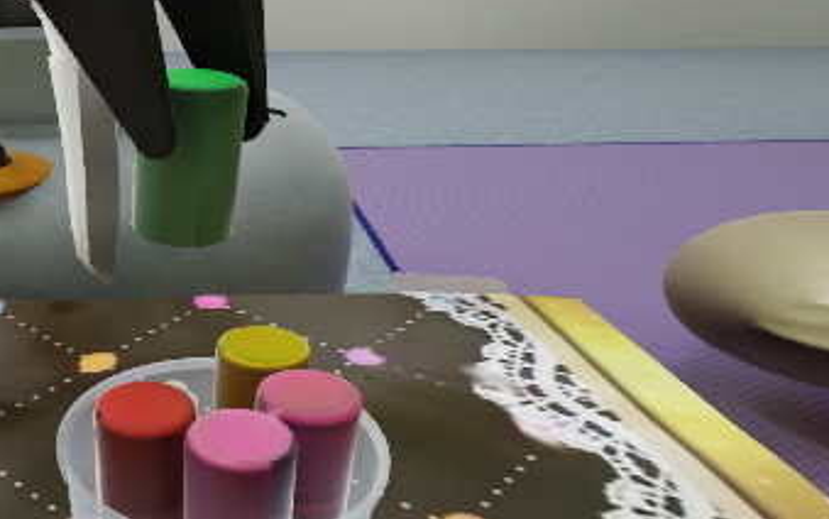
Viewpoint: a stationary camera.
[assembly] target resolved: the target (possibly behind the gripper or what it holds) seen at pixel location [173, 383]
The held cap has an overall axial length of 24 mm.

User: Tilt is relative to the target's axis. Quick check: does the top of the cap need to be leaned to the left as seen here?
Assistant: Yes.
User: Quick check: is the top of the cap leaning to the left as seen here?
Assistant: No.
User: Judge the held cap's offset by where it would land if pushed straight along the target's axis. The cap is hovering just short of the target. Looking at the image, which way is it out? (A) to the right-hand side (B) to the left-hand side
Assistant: A
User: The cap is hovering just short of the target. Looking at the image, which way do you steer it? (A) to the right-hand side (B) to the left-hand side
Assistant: B
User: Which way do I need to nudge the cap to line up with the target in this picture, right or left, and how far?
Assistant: Left, 1 mm
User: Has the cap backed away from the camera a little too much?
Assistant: No
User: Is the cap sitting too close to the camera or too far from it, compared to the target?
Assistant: Too close
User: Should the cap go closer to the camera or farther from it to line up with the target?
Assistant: Farther
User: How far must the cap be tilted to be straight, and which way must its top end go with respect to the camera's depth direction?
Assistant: 3 degrees, top end away from the camera
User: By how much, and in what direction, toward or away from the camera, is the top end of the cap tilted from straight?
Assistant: 3° toward the camera
